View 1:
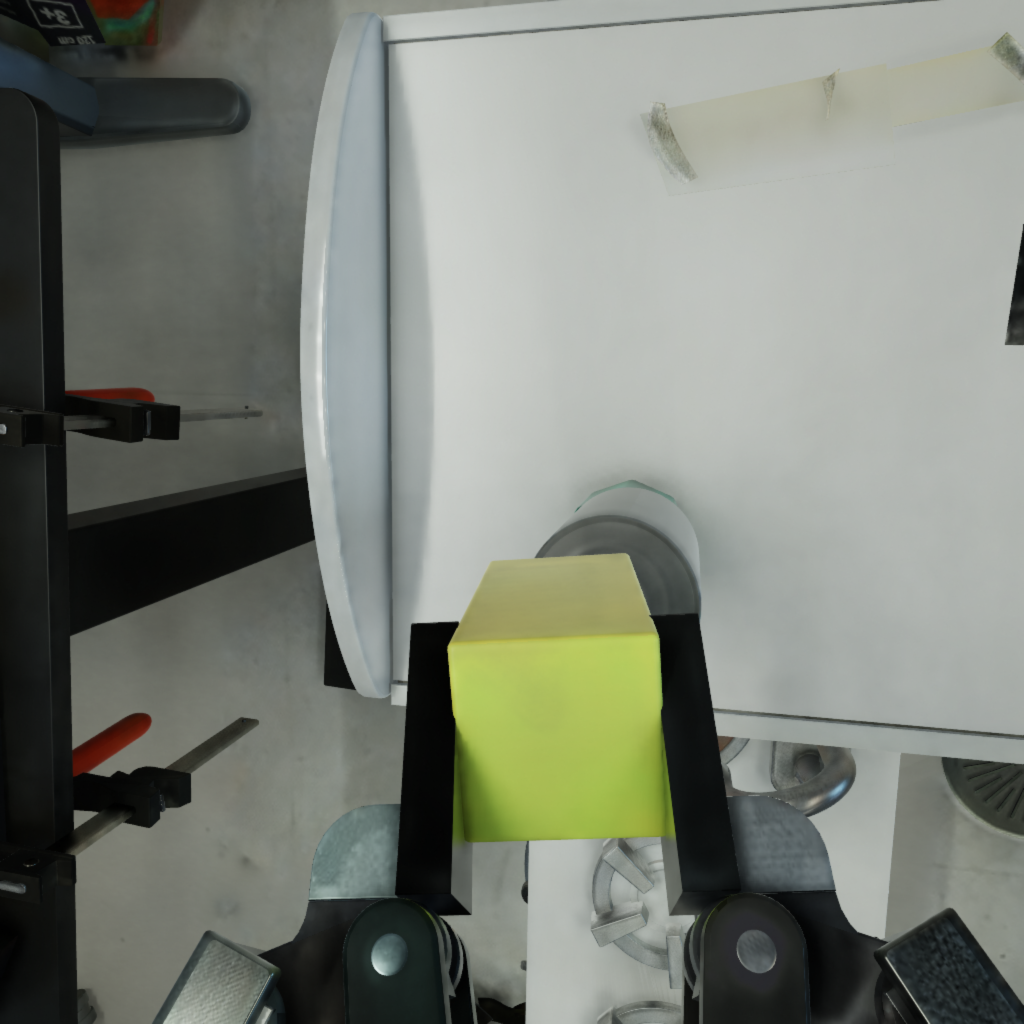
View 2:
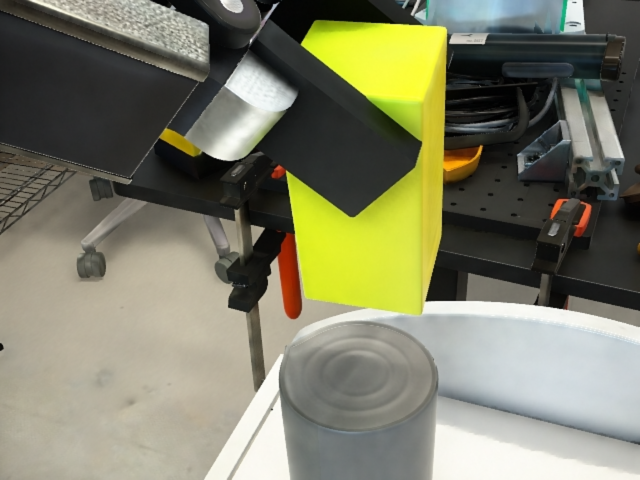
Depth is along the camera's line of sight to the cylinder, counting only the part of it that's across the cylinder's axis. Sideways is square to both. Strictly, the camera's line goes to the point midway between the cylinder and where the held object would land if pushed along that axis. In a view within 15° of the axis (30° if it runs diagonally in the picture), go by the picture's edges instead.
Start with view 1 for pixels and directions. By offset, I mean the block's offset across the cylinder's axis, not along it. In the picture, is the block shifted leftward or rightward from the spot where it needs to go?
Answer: It's shifted leftward.
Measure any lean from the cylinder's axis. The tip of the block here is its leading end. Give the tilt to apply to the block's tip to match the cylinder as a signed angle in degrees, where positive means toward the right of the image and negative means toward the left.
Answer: +7°
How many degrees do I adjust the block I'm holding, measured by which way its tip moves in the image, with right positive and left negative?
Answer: 7°
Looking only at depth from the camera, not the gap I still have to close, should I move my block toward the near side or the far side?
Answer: Toward the far side.
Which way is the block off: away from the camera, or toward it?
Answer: toward
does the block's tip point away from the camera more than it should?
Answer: yes
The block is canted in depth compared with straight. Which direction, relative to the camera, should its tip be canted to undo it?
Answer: Toward the camera
